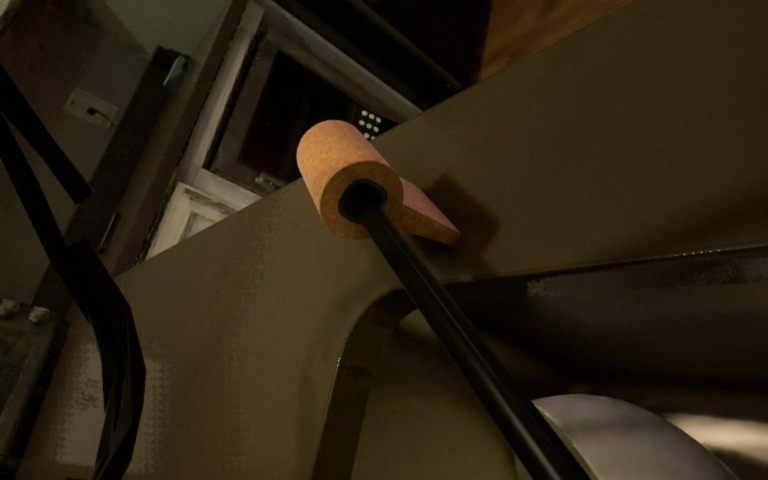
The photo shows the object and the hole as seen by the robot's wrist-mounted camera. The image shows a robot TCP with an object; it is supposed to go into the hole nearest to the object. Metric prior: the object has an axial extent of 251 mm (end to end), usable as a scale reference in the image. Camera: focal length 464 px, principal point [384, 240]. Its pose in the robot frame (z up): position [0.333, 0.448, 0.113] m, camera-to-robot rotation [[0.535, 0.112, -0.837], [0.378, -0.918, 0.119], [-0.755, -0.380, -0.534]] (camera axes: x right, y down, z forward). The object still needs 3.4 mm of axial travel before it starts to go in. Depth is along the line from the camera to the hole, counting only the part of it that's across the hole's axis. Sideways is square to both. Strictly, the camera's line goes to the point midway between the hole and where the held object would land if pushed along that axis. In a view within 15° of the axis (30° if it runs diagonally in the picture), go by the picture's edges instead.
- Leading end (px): [370, 215]
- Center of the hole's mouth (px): [362, 202]

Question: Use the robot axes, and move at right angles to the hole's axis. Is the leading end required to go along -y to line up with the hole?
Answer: No

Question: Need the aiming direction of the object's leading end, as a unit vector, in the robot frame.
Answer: [-0.90, 0.43, 0.05]
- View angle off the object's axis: 35°

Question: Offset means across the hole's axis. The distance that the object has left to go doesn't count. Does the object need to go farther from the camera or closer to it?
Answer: Closer to the camera, by 4 mm.

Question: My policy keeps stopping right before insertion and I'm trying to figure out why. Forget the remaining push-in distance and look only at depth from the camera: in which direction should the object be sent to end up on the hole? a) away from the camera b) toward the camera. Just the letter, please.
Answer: b
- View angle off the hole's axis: 31°

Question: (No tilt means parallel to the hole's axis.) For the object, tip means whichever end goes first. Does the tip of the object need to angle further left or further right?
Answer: Further right

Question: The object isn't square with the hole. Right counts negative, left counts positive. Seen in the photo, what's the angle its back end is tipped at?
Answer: -2°

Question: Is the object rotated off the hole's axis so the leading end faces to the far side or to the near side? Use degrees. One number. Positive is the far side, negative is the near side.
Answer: -2

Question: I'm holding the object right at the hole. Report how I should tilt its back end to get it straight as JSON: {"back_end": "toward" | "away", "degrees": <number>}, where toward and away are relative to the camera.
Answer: {"back_end": "toward", "degrees": 2}

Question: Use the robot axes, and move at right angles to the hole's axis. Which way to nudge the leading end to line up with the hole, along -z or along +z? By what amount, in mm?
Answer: +z, 3 mm

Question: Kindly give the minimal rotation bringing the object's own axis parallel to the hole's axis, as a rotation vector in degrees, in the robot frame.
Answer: [-1, -3, 0]
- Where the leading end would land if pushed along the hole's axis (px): [367, 210]
